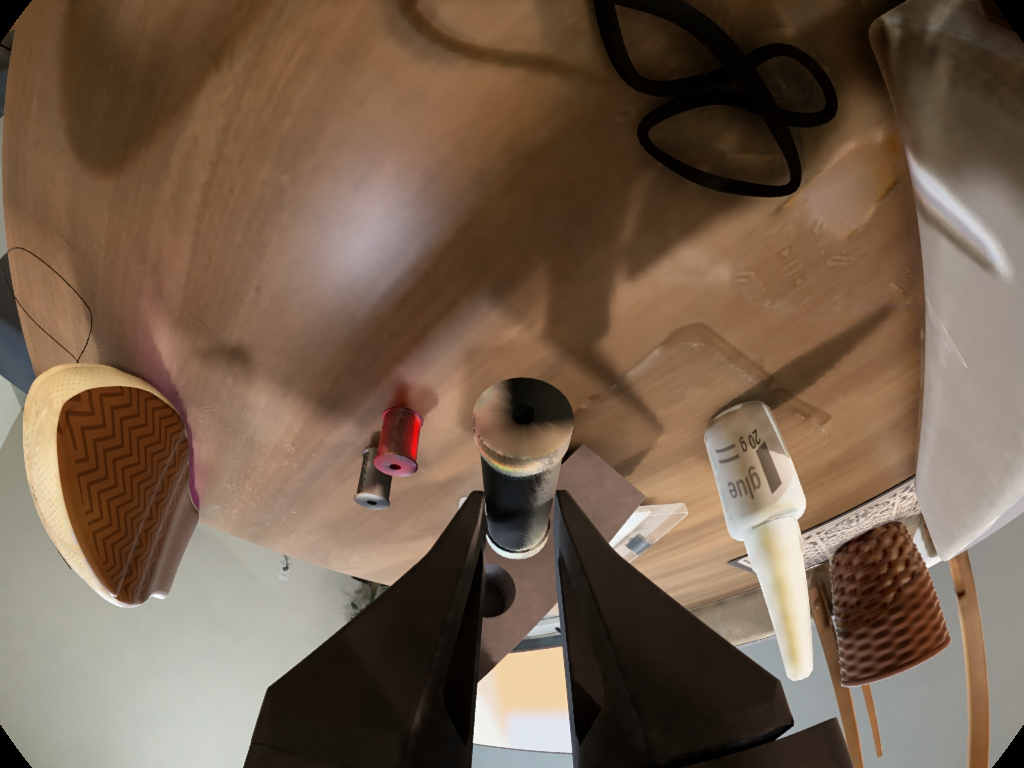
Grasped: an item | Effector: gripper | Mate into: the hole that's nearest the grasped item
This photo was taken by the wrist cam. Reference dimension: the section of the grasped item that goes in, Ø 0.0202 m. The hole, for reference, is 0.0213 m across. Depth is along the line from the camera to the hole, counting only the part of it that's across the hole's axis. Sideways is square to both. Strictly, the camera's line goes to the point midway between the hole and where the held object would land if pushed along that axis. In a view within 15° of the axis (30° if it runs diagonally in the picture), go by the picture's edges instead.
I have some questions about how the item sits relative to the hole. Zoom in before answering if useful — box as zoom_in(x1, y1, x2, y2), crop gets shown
zoom_in(370, 380, 670, 680)
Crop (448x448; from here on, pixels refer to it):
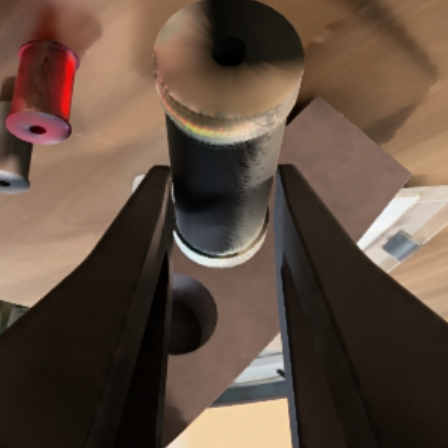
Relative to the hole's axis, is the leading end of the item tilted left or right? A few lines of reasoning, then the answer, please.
Leading end at (219,225)
50 mm back along its center line: (226,99)
If it were straight, that would be at (280,107)
The difference has a component of 51.1 px left
At about 6.72 px/mm, that's 51.1 / 6.72 = 7.6 mm
Its back end leans asin(7.6 / 50) = 9° that way, so its leading end points right
Final answer: right
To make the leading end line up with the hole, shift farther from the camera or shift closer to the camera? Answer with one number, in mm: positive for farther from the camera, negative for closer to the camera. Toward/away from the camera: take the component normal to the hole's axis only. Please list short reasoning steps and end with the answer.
Leading end at (219,225), hole at (174,313)
Gap along the axis ≈ 28.9 mm
Pushed straight in, it lands at (199,263)
Its miss has a component of 56.0 px farther from the camera
Scale that way ≈ 3.73 px/mm
Offset = 56.0 / 3.73 = 15.0 mm
Final answer: -15.0
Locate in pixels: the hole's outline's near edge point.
(154,350)
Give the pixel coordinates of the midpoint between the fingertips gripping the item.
(223,190)
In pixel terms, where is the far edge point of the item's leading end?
(239,187)
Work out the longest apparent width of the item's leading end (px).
94
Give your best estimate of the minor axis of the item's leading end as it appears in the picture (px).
85
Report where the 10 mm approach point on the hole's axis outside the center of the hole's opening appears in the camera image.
(179,305)
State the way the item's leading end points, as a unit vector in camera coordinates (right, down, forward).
[-0.01, 0.66, 0.75]
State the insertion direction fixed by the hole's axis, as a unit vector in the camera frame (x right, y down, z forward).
[-0.17, 0.64, 0.75]
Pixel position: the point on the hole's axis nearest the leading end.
(191,284)
